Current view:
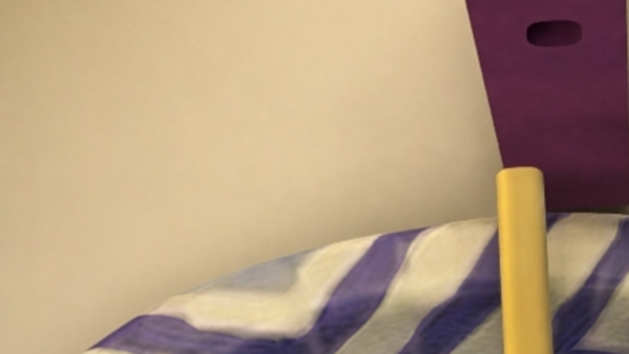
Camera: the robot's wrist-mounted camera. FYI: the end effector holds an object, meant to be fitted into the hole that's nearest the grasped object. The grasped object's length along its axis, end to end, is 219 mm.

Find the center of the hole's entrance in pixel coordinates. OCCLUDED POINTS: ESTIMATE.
(554, 33)
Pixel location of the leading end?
(519, 175)
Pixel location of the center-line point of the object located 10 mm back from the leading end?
(524, 262)
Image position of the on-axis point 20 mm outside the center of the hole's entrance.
(560, 204)
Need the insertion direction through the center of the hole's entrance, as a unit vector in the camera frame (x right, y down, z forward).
[-0.02, -0.95, 0.32]
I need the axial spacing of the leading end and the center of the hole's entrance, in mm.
16 mm
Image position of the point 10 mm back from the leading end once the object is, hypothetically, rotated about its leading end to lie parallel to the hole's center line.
(522, 263)
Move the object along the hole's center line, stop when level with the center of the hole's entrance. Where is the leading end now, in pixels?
(515, 45)
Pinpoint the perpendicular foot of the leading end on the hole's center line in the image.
(559, 165)
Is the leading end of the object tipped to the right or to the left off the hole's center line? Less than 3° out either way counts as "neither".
neither
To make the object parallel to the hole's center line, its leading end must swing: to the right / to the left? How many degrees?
Right, 1°
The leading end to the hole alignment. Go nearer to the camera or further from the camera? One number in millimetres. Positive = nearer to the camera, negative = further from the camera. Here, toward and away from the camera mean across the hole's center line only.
2
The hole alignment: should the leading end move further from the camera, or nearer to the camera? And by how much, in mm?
Nearer, 2 mm
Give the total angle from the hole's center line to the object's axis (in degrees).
1°
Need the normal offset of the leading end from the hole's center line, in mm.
5 mm
